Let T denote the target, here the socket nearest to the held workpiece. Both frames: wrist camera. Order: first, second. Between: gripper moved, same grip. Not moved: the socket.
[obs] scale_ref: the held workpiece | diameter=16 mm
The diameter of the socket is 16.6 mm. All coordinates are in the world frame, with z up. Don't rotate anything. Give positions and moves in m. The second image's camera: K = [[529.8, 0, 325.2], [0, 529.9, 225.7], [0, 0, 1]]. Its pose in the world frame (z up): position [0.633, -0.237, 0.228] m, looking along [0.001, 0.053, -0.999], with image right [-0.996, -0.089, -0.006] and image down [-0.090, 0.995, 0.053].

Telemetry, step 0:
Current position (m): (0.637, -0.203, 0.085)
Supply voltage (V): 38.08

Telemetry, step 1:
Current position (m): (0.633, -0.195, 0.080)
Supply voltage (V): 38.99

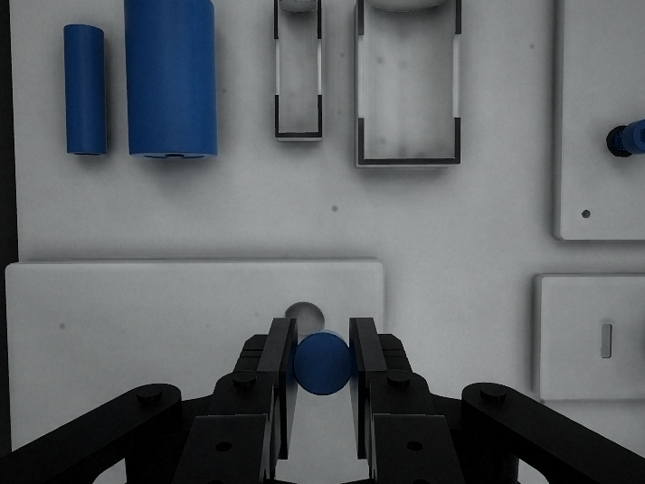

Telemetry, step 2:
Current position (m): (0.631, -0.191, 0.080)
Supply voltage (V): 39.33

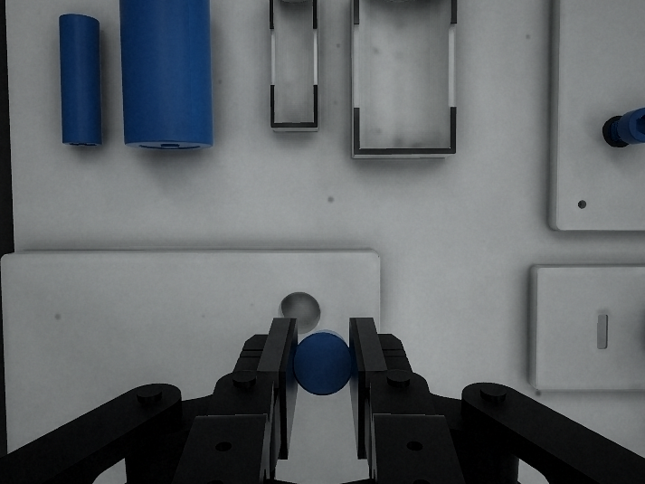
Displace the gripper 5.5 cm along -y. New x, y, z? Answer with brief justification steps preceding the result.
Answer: Now at (0.631, -0.191, 0.080)
Move by (0.000, -0.055, 0.000)
x: 0.631 + 0.000 = 0.631
y: -0.191 - 0.055 = -0.246
z: 0.080 + 0.000 = 0.080
Answer: (0.631, -0.246, 0.080)
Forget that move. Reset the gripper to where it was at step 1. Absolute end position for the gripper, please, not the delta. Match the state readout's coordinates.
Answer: (0.633, -0.195, 0.080)
